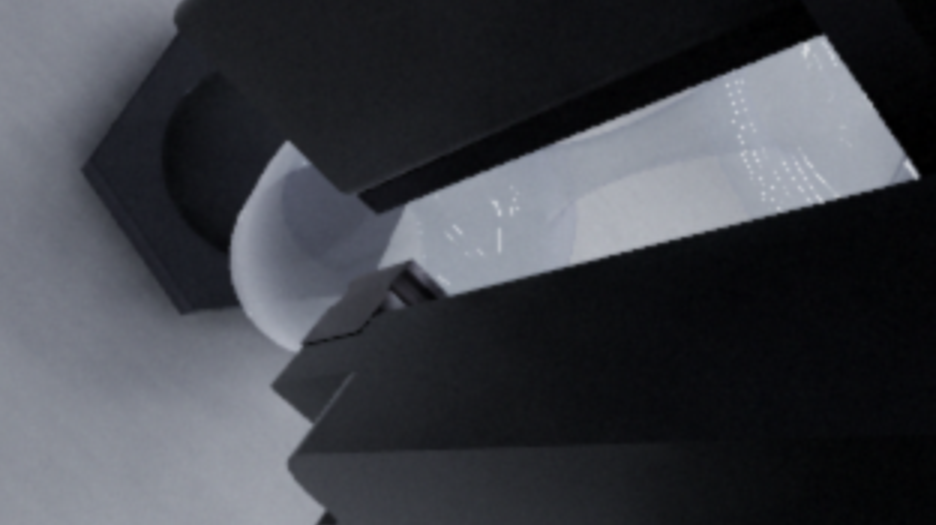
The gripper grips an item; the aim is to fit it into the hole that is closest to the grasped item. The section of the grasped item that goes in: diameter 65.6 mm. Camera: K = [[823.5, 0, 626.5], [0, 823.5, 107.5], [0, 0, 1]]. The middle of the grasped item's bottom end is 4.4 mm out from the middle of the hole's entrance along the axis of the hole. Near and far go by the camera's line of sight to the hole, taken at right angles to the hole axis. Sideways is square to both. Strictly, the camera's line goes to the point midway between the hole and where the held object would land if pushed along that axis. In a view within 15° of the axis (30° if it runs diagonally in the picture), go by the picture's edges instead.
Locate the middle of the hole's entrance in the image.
(280, 158)

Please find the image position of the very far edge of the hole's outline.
(368, 118)

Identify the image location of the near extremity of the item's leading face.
(241, 306)

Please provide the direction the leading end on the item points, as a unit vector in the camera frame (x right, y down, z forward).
[-0.65, 0.26, 0.72]

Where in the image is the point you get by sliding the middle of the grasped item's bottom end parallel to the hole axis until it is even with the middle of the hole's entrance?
(329, 256)

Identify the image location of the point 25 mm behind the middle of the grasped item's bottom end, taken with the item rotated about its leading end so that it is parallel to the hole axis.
(367, 242)
